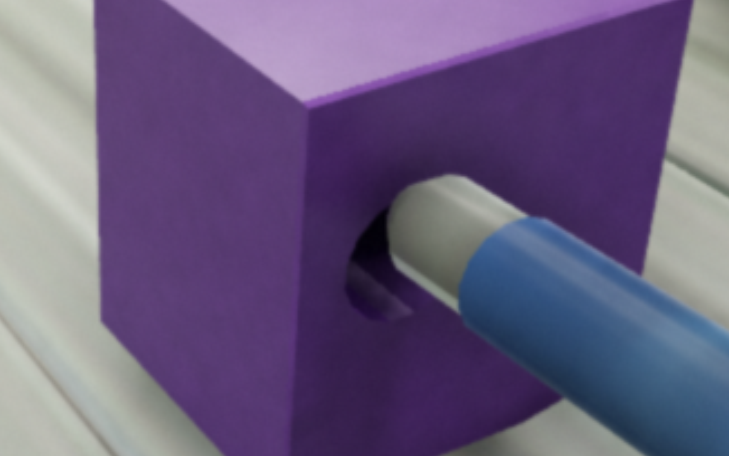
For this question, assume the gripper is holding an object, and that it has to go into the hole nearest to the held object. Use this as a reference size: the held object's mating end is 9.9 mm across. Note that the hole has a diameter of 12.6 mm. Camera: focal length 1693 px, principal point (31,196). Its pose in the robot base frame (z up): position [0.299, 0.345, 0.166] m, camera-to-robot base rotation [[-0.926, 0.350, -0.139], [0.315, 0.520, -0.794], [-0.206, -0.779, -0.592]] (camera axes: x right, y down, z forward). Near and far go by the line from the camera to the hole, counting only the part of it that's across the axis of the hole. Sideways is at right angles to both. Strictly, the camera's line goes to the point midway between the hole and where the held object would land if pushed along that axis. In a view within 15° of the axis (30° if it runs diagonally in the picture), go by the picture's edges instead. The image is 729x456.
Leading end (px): (412,211)
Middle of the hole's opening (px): (408,255)
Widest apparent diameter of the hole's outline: 153 px
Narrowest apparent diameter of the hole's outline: 98 px
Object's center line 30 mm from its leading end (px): (693,398)
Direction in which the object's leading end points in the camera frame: [-0.44, -0.40, 0.81]
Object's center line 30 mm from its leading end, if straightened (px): (691,423)
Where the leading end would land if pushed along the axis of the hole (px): (396,199)
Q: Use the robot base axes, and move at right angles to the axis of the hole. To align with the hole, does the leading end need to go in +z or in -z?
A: -z
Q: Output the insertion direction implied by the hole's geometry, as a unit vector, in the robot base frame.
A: [0.15, -0.99, 0.00]
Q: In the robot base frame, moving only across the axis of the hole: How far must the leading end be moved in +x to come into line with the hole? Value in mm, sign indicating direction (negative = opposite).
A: -0.6
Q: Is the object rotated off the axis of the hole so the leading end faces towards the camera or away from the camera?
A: Away
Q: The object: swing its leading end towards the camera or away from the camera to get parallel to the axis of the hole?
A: Towards
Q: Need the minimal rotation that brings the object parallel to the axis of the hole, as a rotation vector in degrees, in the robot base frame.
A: [-4, -1, 0]
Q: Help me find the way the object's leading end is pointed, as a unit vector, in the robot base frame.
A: [0.15, -0.99, -0.07]
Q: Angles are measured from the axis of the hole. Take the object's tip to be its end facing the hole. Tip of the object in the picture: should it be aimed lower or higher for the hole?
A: higher
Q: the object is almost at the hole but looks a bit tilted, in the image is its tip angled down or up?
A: its tip is angled down.
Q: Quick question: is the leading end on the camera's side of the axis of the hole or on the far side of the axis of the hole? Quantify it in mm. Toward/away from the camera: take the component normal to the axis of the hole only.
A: Camera's side, 5.6 mm
